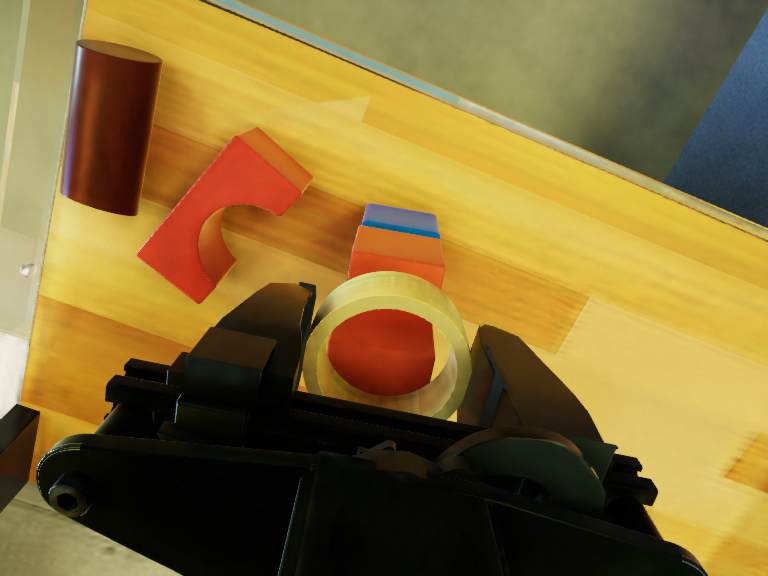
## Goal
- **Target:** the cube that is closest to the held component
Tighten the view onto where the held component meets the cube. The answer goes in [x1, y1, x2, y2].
[210, 140, 570, 500]
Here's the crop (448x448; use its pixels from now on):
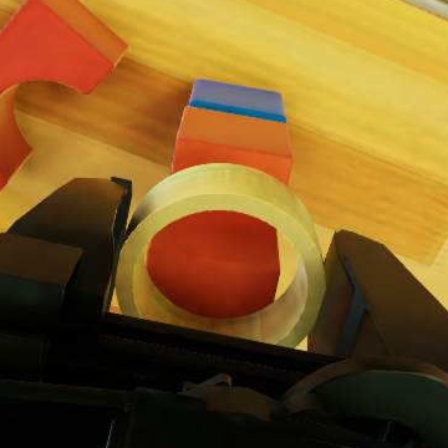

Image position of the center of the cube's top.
(204, 317)

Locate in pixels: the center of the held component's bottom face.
(221, 252)

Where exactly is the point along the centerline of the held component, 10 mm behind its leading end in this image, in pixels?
(220, 276)

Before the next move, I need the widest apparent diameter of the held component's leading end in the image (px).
192 px

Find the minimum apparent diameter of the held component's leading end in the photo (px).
169 px

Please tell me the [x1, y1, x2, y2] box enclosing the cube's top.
[132, 249, 282, 380]

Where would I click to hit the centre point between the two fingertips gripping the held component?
(220, 256)

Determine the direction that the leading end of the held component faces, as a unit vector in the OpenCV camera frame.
[0.03, -0.39, 0.92]

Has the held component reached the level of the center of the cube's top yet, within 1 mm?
yes

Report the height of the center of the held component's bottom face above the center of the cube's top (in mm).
0.7 mm

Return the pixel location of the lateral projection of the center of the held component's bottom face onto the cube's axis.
(204, 319)

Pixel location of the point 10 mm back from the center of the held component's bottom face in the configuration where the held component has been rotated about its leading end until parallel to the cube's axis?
(220, 275)

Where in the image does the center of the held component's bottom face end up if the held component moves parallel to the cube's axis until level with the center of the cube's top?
(221, 250)

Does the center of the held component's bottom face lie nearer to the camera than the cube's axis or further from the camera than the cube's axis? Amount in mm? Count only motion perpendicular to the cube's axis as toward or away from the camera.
nearer, 17.0 mm

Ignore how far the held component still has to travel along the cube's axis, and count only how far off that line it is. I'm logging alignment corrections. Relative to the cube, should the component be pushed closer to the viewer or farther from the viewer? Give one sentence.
It should be pushed farther from the viewer.

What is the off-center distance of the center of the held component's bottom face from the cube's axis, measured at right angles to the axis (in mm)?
17.2 mm
